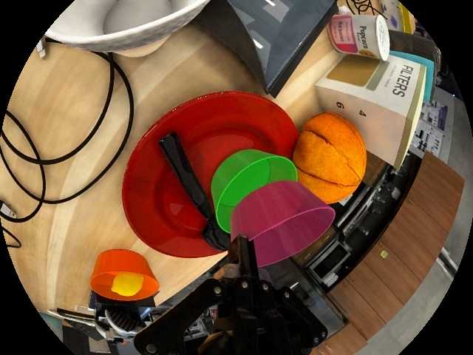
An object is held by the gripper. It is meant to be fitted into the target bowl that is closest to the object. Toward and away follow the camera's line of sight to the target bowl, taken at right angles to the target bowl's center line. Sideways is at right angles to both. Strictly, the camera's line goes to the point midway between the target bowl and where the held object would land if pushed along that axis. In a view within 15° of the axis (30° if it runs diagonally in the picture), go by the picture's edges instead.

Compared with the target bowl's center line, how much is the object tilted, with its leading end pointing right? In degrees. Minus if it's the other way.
14
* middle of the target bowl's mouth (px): (261, 200)
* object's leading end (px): (269, 209)
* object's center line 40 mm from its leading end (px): (283, 237)
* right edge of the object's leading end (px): (303, 187)
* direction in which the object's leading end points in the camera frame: [-0.27, -0.65, 0.71]
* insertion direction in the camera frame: [-0.47, -0.51, 0.72]
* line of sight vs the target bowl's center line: 55 degrees
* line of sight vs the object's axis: 60 degrees
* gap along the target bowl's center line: 15.8 mm
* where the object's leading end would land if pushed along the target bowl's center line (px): (261, 201)
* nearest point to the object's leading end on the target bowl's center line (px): (268, 208)
